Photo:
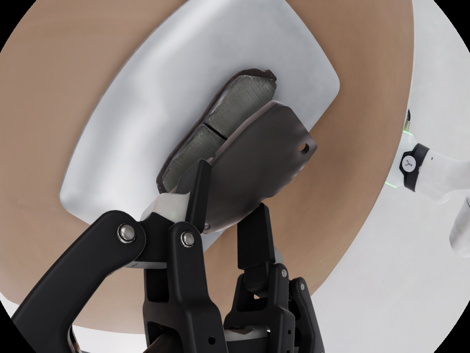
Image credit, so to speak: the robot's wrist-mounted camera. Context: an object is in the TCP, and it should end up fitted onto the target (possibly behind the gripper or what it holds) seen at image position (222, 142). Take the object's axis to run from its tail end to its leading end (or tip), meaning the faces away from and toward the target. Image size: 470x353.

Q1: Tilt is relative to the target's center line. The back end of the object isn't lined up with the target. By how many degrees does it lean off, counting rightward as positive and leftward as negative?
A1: -11°
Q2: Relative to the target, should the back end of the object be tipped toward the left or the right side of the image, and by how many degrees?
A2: Toward the right side, 11 degrees
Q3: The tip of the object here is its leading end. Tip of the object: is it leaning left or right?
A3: Right.
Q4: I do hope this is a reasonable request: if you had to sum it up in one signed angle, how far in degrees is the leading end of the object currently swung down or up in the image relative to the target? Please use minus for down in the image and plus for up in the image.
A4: +8°
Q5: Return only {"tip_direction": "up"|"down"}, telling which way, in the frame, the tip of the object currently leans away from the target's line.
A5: {"tip_direction": "up"}
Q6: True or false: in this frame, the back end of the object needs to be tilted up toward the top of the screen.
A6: True
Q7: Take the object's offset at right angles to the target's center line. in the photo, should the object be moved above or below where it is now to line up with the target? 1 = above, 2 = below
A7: 1
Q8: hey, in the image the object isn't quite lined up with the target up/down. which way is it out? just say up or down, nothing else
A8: down
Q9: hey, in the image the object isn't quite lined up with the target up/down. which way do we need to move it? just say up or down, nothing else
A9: up
